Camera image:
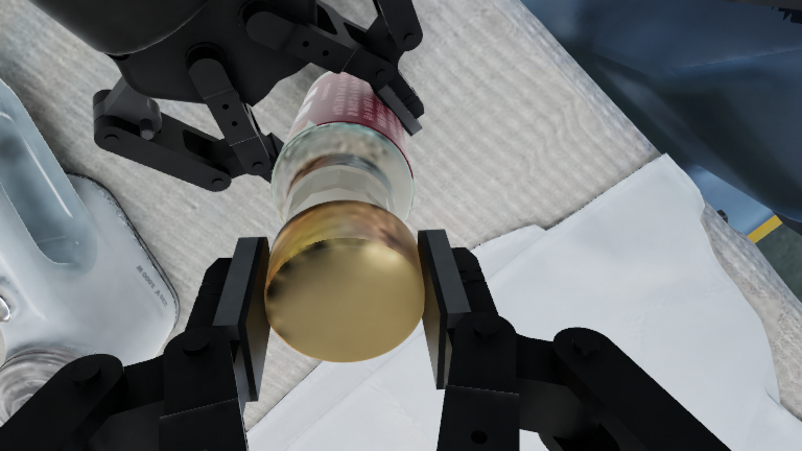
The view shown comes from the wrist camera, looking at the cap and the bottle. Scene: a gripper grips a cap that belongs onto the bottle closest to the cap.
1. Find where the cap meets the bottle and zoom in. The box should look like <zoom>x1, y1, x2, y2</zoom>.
<zoom>200, 140, 510, 450</zoom>
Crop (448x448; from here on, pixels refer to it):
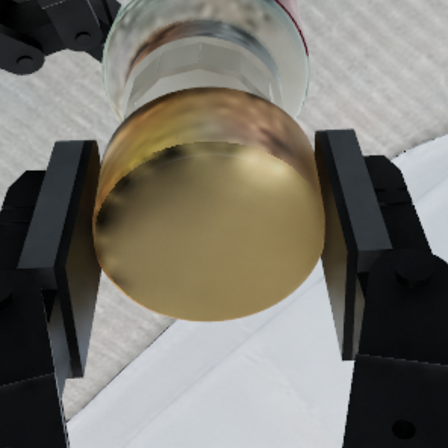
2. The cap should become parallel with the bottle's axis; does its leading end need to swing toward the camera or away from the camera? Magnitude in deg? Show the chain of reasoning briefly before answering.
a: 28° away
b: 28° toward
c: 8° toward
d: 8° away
If it were straight, the cap would be seen about 28° from end-on
It's seen about 36° from end-on
Its rear end leans 36 - 28 = 8° away from the camera, so its leading end points toward the camera
Final answer: d
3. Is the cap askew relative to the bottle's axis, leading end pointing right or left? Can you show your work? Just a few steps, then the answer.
Leading end at [210, 178]
10 mm back along its center line: [210, 211]
If it were straight, that would be at [208, 204]
The difference has a component of 2.1 px right
At about 5.61 px/mm, that's 2.1 / 5.61 = 0.4 mm
Its rear end leans asin(0.4 / 10) = 2° that way, so its leading end points left
Final answer: left
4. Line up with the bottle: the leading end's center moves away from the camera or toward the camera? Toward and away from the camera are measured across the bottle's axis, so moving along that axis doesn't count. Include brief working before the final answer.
Leading end at [210, 178], bottle at [200, 137]
Gap along the axis ≈ 26.0 mm
Pushed straight on, it lands at [213, 122]
Its miss has a component of 16.2 px toward the camera
Scale that way ≈ 4.15 px/mm
Offset = 16.2 / 4.15 = 3.9 mm
Final answer: away
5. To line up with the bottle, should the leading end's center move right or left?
left
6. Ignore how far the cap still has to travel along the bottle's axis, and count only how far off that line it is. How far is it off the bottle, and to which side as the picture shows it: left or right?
2.6 mm to the right
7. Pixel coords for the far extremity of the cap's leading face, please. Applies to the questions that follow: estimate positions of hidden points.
[203, 259]
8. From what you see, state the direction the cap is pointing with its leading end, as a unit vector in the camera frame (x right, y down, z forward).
[-0.08, -0.53, 0.84]
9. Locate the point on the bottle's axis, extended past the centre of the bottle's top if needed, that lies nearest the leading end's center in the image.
[195, 195]
